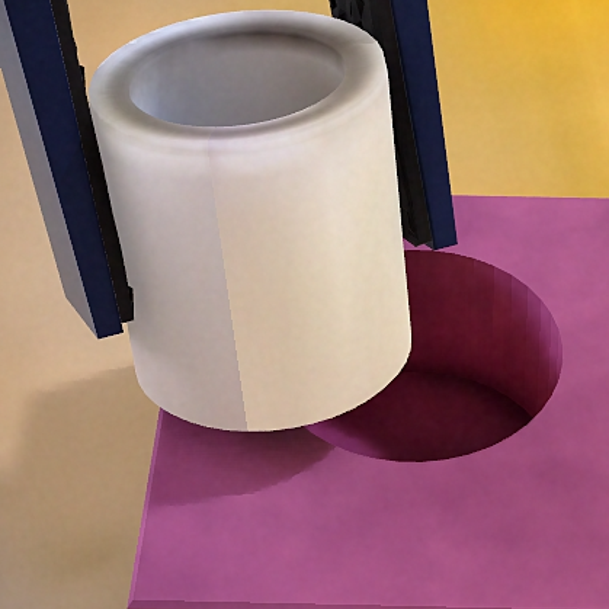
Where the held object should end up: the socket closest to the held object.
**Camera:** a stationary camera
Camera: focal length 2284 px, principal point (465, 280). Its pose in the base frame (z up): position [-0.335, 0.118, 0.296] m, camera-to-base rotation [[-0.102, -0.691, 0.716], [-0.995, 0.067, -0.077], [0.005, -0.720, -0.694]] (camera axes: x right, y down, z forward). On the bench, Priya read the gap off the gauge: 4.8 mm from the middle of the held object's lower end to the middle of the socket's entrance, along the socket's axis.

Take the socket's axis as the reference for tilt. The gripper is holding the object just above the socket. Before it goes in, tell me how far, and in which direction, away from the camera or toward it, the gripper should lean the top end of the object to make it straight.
13 degrees, toward the camera
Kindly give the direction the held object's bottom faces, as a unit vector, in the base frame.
[-0.22, -0.05, -0.97]
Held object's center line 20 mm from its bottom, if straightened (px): (267, 258)
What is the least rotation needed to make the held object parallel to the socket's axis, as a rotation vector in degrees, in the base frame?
[3, -13, 0]
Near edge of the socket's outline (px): (423, 462)
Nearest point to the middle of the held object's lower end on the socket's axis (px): (414, 329)
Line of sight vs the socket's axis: 44°
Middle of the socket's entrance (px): (415, 351)
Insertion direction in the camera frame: [-0.01, 0.72, 0.69]
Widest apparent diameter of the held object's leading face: 277 px
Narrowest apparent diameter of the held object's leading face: 149 px
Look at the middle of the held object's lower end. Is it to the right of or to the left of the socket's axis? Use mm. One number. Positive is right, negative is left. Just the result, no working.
-21.7
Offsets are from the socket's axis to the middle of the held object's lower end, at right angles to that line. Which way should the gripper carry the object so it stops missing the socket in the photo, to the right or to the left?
It should carry it to the right.
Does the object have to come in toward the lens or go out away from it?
out
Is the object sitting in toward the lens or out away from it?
in
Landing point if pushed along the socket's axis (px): (275, 375)
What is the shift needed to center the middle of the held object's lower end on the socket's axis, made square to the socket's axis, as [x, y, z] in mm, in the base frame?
[3.2, -21.8, 0.0]
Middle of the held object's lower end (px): (274, 354)
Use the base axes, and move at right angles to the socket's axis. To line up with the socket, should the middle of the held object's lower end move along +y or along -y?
-y
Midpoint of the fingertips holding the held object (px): (257, 264)
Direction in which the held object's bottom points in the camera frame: [0.07, 0.85, 0.52]
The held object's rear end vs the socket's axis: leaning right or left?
Left
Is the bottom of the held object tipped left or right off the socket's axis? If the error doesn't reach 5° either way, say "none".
none
